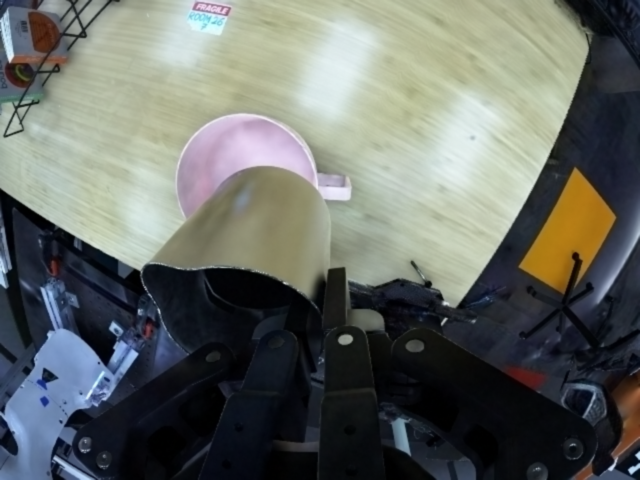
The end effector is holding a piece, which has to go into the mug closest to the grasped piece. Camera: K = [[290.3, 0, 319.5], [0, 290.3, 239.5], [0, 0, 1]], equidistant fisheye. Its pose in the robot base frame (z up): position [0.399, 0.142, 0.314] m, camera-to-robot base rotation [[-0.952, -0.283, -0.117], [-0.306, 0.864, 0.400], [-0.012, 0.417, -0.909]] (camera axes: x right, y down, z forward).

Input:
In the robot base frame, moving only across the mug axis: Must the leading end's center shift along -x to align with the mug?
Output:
No
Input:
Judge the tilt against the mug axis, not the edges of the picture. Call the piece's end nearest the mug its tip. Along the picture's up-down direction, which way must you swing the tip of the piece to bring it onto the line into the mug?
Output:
Downward
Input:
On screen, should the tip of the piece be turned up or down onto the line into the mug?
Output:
down
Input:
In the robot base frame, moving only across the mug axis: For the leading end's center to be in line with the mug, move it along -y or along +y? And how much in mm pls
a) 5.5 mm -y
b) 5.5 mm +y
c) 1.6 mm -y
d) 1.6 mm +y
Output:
b
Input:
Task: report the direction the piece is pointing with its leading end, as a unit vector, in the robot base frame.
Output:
[0.07, -0.13, -0.99]
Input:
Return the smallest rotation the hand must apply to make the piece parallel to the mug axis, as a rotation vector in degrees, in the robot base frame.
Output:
[8, 4, 0]
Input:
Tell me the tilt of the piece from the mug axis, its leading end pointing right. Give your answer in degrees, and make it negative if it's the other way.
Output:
-1
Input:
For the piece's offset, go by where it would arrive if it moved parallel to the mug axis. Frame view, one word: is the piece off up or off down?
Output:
down
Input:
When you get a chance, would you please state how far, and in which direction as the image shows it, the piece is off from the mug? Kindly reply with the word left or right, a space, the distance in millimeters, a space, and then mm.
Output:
right 33.3 mm
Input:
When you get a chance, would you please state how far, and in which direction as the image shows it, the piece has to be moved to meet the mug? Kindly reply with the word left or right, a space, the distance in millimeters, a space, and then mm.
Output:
left 33.3 mm
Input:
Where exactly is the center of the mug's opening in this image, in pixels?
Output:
(242, 190)
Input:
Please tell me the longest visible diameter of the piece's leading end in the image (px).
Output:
121 px
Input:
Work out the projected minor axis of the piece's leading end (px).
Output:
105 px
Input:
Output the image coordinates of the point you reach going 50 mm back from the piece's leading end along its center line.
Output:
(254, 277)
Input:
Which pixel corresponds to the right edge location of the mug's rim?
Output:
(316, 189)
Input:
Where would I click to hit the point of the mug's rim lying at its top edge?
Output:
(237, 115)
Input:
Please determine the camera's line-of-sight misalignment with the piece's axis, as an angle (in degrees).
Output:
31 degrees
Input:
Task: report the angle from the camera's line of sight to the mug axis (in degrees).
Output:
22 degrees
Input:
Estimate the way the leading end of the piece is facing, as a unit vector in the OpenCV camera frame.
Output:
[-0.01, -0.55, 0.84]
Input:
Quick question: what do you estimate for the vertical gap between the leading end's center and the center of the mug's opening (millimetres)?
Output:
63.3 mm
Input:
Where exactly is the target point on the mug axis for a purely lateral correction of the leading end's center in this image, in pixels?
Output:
(216, 216)
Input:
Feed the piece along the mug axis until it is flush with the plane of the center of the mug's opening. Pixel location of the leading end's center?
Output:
(282, 195)
